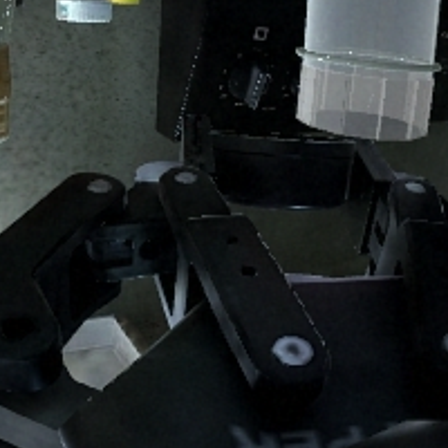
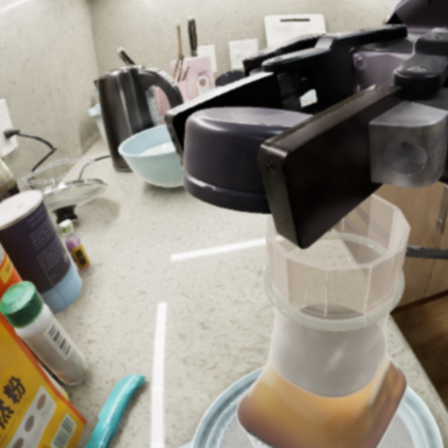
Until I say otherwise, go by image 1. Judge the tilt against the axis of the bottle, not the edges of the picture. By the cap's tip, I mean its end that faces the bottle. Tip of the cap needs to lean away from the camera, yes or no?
No
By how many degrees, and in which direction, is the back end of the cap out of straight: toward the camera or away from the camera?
11°, toward the camera
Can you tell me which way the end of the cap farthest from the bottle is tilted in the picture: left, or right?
Right
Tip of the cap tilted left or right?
Left
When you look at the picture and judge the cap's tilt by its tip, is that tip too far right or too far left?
The tip is too far left.
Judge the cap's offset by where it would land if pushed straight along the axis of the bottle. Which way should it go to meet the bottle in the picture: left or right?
Right
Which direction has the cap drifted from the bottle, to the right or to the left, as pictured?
It has drifted to the left.
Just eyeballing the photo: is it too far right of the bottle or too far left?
It's too far left.
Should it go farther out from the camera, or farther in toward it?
Farther in toward the camera, 1.4 mm.
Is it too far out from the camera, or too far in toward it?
Too far out from the camera, 1.4 mm.
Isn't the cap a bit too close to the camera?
No
